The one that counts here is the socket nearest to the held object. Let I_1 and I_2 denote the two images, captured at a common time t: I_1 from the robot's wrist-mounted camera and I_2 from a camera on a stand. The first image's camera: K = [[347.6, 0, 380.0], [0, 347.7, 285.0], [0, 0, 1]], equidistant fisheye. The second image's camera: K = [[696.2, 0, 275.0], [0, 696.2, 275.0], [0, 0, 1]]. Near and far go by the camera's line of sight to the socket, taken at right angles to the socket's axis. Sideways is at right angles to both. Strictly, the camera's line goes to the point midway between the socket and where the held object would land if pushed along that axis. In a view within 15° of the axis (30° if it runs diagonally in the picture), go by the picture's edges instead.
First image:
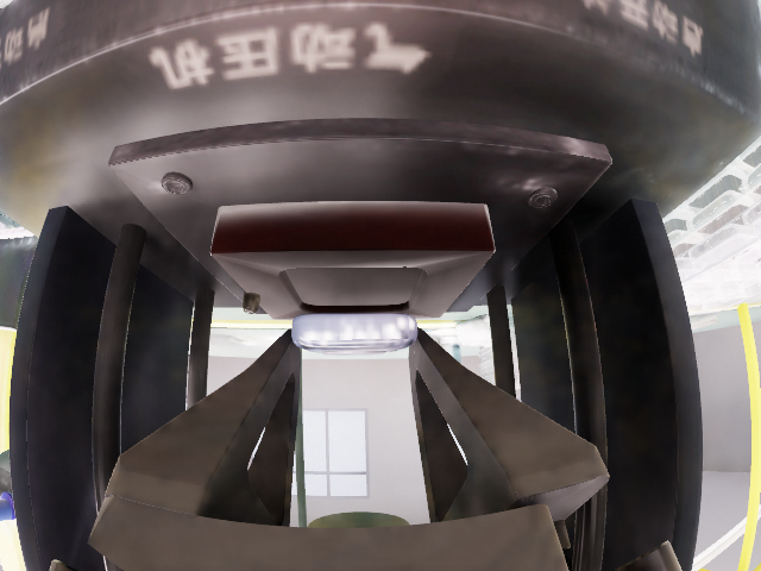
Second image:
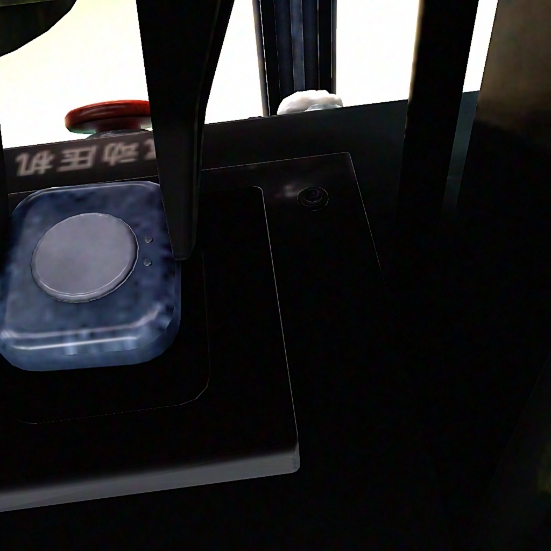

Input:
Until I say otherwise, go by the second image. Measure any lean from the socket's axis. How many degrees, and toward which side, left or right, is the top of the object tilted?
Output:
2.0 degrees, left
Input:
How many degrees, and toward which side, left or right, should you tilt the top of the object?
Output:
2.0 degrees, right
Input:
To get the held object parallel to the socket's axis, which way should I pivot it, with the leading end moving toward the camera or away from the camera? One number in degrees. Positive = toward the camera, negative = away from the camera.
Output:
+6.1
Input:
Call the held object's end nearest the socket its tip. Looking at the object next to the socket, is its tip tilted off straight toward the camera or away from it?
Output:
Its tip is tilted off away from the camera.
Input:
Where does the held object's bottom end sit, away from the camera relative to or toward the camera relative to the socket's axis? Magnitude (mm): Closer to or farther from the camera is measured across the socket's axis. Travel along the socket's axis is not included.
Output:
2 mm away
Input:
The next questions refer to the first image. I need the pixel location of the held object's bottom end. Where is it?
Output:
(353, 321)
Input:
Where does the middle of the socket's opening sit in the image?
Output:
(354, 294)
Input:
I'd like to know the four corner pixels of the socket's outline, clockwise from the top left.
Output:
(272, 268), (433, 267), (410, 312), (301, 313)
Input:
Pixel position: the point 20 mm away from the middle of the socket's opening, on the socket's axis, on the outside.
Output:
(354, 349)
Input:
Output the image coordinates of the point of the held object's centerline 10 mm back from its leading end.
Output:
(353, 350)
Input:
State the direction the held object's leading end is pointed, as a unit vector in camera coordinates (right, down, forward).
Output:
[-0.02, -0.97, 0.22]
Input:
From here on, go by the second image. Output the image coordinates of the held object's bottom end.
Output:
(97, 281)
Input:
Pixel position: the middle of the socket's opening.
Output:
(109, 316)
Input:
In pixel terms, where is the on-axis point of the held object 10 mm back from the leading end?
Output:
(85, 256)
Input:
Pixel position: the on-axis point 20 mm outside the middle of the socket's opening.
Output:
(86, 262)
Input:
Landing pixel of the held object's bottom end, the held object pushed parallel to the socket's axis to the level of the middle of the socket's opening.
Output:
(108, 308)
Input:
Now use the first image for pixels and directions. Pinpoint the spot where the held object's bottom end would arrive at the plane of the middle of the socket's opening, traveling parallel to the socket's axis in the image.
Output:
(353, 292)
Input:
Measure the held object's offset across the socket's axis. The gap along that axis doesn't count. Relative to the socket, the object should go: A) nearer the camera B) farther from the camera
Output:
B
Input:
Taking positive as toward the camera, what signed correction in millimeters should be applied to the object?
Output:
-2 mm
